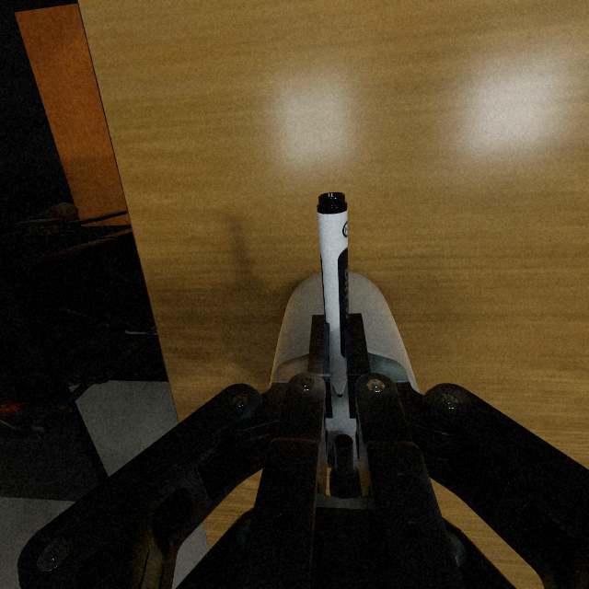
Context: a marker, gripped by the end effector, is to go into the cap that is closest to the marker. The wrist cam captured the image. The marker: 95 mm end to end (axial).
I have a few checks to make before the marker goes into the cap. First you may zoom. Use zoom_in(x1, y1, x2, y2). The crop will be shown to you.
zoom_in(260, 320, 390, 450)
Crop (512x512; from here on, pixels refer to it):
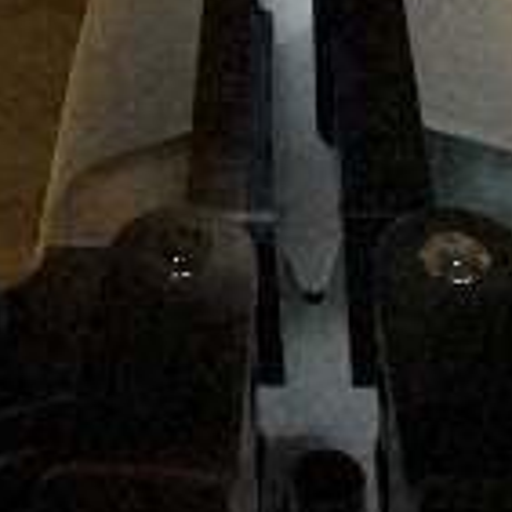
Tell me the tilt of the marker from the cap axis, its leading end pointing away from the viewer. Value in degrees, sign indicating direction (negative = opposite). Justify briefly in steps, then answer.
Leading end at (314,305)
30 mm back along its center line: (305,110)
If it were straight, that would be at (300,91)
The difference has a component of 17.4 px toward the viewer
At about 4.59 px/mm, that's 17.4 / 4.59 = 3.8 mm
Its back end leans asin(3.8 / 30) = 7° that way, so its leading end points away from the viewer
Answer: 7
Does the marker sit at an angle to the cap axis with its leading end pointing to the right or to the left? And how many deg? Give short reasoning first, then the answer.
Leading end at (314,305)
30 mm back along its center line: (305,110)
If it were straight, that would be at (300,91)
The difference has a component of 3.9 px to the right
At about 8.96 px/mm, that's 3.9 / 8.96 = 0.4 mm
Its back end leans asin(0.4 / 30) = 1° that way, so its leading end points to the left
Answer: 1° left
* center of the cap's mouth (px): (327,476)
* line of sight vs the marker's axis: 43°
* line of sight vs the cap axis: 44°
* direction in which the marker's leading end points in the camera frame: [0.10, 0.88, 0.47]
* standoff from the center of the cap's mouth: 27.3 mm
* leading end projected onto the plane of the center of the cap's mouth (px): (324,475)
